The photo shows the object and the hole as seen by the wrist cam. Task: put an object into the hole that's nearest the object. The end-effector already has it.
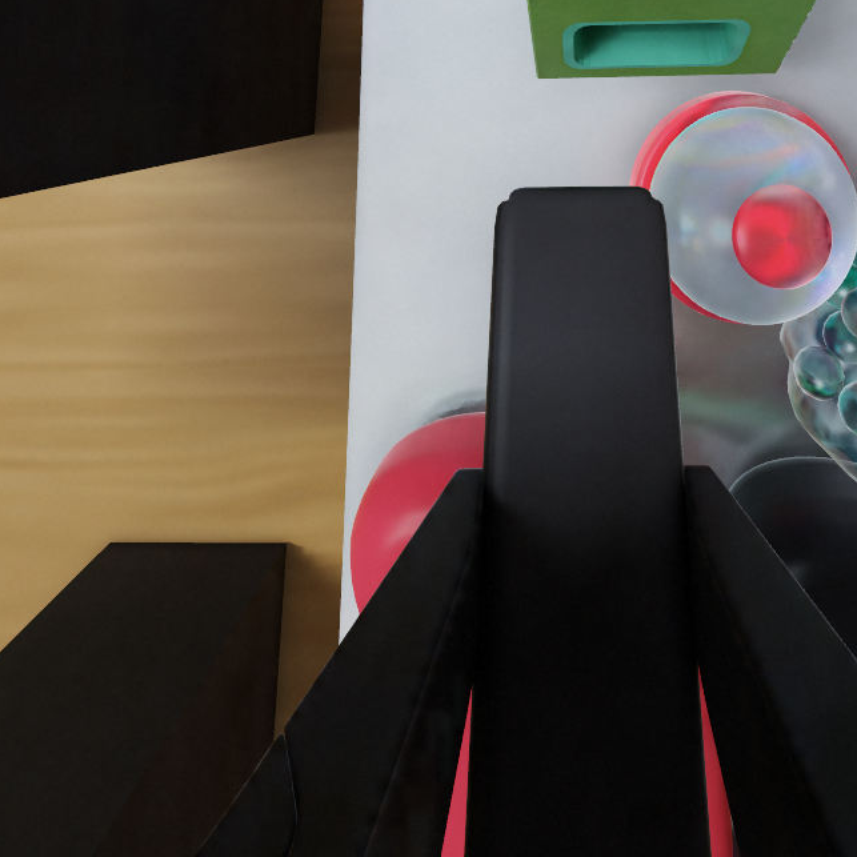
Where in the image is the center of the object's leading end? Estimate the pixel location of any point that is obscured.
[580, 189]

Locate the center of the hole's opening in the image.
[654, 45]

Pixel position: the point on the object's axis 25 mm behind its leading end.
[581, 358]

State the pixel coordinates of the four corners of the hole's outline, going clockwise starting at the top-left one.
[573, 25], [743, 22], [726, 63], [573, 66]

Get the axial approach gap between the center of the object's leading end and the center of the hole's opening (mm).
27.6

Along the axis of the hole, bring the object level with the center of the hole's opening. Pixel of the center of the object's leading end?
[576, 50]

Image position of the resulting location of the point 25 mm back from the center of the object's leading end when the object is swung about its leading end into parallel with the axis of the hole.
[584, 357]

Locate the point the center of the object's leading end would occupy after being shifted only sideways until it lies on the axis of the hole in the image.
[669, 184]

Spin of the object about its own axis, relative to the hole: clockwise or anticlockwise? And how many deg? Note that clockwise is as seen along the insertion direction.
0.9 degrees clockwise

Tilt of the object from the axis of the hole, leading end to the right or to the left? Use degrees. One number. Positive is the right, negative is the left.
+1.4

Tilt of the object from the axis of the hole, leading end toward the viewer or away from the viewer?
toward

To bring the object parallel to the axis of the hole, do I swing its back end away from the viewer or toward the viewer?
toward

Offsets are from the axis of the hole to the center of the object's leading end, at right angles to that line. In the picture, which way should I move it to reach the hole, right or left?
right

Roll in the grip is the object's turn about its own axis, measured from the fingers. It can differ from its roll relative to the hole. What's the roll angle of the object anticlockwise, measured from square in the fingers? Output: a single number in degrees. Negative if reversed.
0.0

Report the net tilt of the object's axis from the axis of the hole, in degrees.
8.6
